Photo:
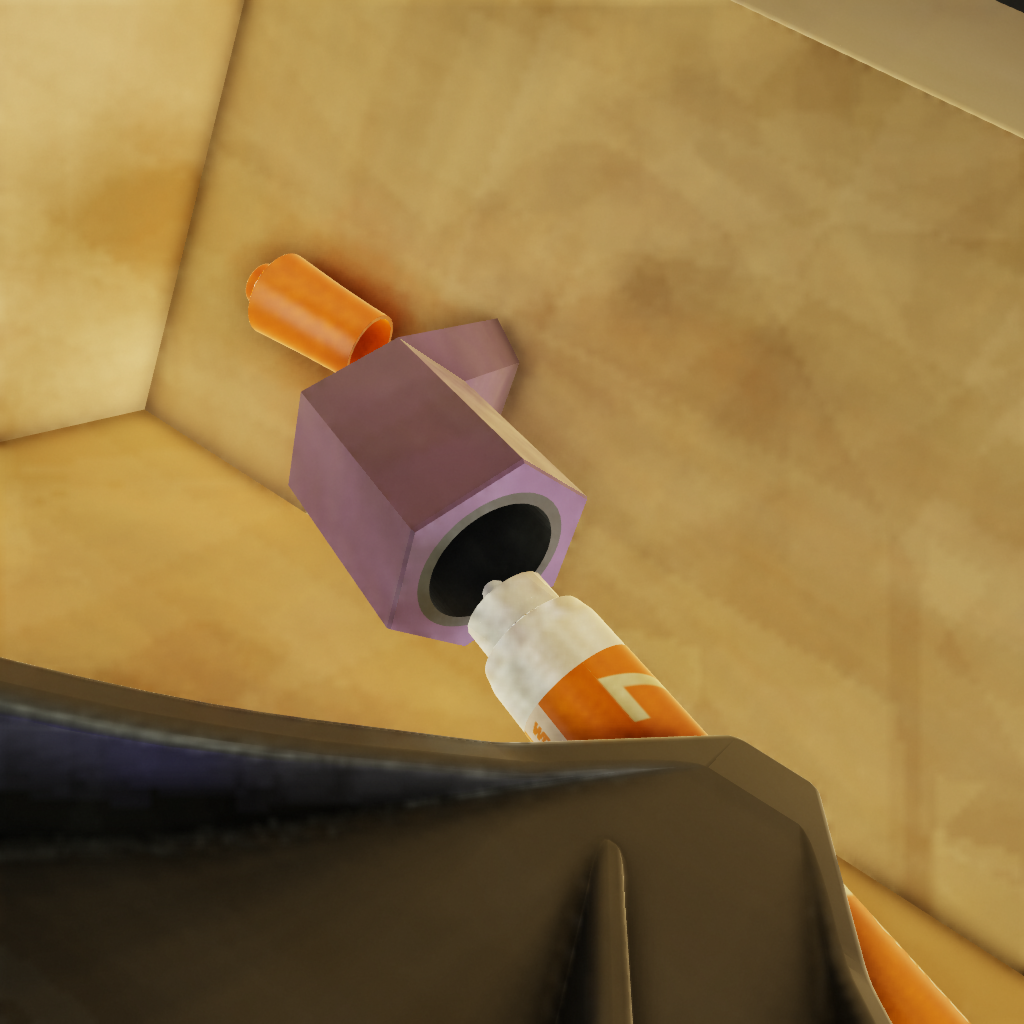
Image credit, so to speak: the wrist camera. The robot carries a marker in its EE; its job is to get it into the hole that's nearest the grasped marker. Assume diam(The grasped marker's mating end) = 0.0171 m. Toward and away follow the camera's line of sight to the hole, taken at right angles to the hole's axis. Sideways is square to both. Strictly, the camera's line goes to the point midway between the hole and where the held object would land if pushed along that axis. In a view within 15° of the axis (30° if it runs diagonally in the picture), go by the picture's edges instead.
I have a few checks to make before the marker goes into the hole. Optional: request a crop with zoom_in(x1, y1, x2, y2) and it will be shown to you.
zoom_in(300, 470, 670, 840)
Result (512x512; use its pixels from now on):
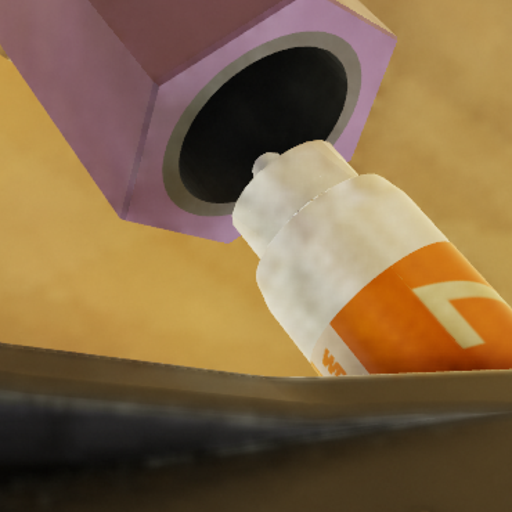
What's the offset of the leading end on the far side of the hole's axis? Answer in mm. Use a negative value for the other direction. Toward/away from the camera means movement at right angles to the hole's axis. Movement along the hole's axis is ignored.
-1.5
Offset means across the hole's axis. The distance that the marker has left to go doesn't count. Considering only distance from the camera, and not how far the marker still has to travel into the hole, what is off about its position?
It is too close to the camera
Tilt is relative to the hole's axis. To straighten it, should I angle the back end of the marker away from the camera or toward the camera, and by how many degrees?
Toward the camera, 7 degrees
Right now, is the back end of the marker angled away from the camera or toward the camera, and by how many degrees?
Away from the camera, 7 degrees
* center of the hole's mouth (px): [266, 127]
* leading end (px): [260, 158]
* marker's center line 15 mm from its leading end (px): [352, 267]
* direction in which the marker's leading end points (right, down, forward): [-0.59, -0.65, 0.48]
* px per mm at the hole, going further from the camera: 5.4
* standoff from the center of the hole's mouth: 3.4 mm
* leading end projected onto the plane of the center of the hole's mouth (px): [242, 137]
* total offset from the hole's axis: 2.9 mm
